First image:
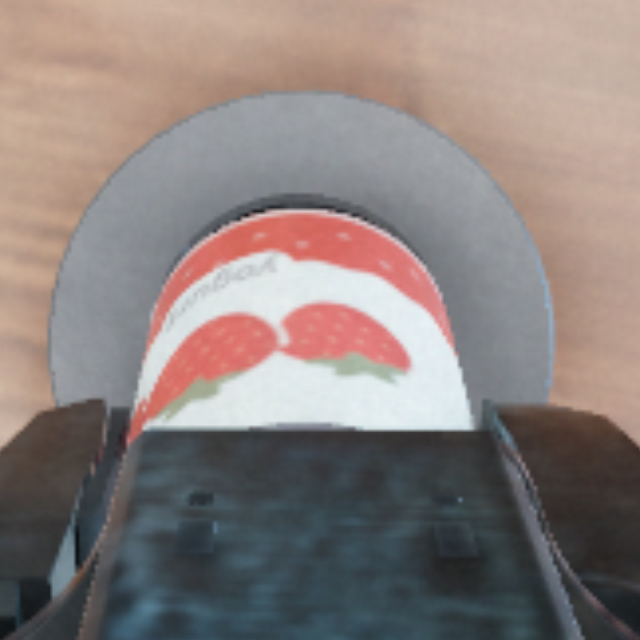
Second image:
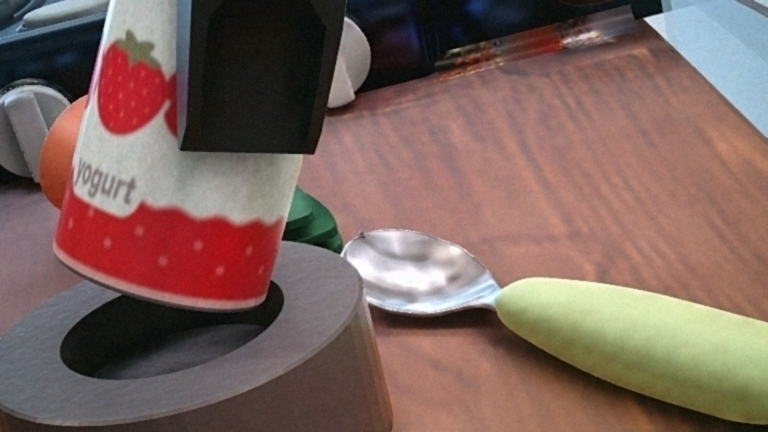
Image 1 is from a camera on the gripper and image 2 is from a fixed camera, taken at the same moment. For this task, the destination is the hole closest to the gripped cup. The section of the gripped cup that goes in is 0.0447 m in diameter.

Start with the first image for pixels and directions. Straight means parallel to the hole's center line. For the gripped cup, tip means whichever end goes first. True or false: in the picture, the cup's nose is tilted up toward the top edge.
True
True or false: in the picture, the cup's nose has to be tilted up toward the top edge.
False
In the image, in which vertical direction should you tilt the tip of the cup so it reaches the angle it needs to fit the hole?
Down
